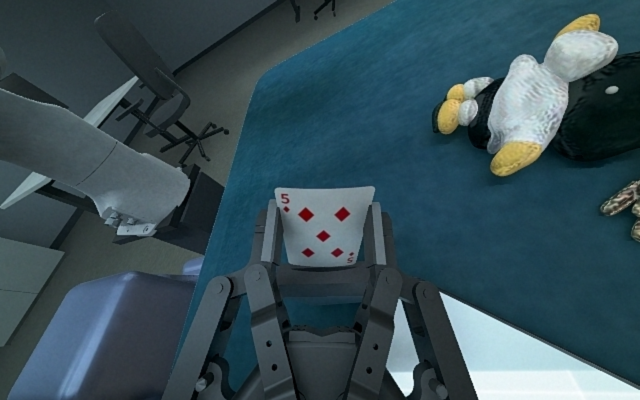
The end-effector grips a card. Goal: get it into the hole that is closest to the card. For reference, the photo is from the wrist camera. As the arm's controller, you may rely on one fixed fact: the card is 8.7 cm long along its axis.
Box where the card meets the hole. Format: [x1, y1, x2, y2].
[240, 140, 390, 290]
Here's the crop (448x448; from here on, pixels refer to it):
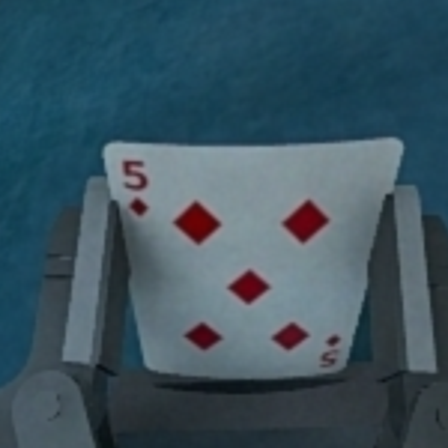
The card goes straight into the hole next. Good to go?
Not yet. Swing the card's back end 4 degrees left, pivoting on its leading end. Move the card 1.3 mm right and 2.4 mm closer to the camera. Then push it straight in.
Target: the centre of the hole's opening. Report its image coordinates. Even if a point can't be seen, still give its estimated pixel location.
(251, 387)
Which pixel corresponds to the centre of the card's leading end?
(245, 374)
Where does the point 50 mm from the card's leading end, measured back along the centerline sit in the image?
(250, 265)
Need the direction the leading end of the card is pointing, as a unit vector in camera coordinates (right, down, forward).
[-0.01, 0.70, 0.71]
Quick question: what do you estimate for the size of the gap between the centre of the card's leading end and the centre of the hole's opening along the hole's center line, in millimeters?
3.3 mm
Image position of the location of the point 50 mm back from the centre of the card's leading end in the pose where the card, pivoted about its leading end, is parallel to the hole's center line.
(233, 268)
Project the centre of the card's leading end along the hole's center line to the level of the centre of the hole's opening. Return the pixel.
(245, 379)
